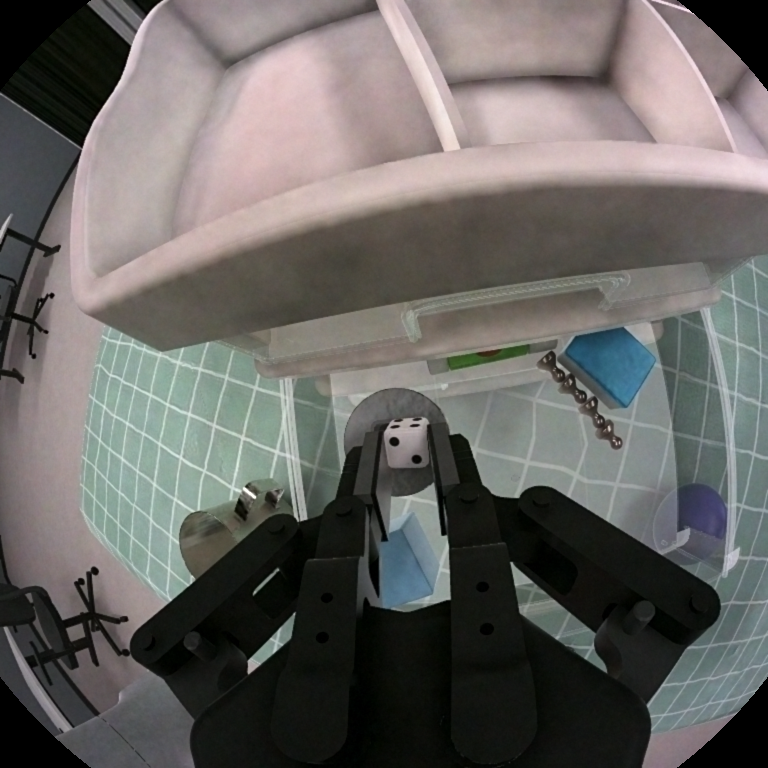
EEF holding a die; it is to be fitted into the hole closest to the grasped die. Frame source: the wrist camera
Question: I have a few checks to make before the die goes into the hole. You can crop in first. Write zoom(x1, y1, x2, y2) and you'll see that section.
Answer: zoom(350, 370, 490, 510)
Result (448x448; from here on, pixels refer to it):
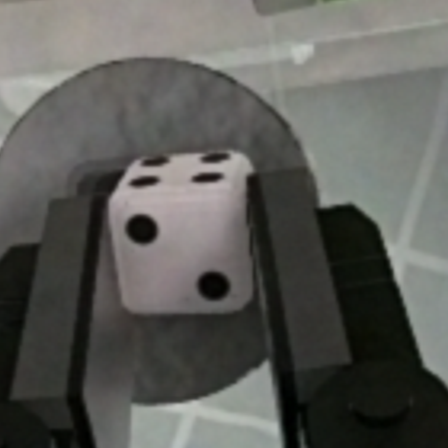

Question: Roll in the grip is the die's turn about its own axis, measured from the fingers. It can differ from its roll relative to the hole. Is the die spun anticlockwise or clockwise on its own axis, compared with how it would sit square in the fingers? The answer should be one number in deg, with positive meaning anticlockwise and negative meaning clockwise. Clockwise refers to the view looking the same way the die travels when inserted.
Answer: -1

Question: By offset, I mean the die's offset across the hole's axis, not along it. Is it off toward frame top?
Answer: Yes

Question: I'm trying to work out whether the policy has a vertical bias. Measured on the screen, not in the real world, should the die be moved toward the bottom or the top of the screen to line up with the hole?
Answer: Bottom

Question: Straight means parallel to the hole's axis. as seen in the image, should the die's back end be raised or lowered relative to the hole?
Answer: it should be raised.

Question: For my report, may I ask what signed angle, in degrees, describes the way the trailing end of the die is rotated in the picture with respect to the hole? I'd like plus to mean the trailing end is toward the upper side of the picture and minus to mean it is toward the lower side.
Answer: -20°

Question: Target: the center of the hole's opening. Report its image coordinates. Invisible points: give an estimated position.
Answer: (144,232)

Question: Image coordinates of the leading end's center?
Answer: (197,208)

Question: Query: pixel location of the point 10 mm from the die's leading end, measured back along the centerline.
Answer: (185,238)

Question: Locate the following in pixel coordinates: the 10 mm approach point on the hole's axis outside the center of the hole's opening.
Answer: (128,235)

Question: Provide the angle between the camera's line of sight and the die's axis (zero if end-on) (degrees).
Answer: 22

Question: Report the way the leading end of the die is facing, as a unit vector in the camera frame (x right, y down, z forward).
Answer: [0.21, -0.21, 0.95]

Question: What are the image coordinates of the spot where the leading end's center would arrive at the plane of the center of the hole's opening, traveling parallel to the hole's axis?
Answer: (211,207)
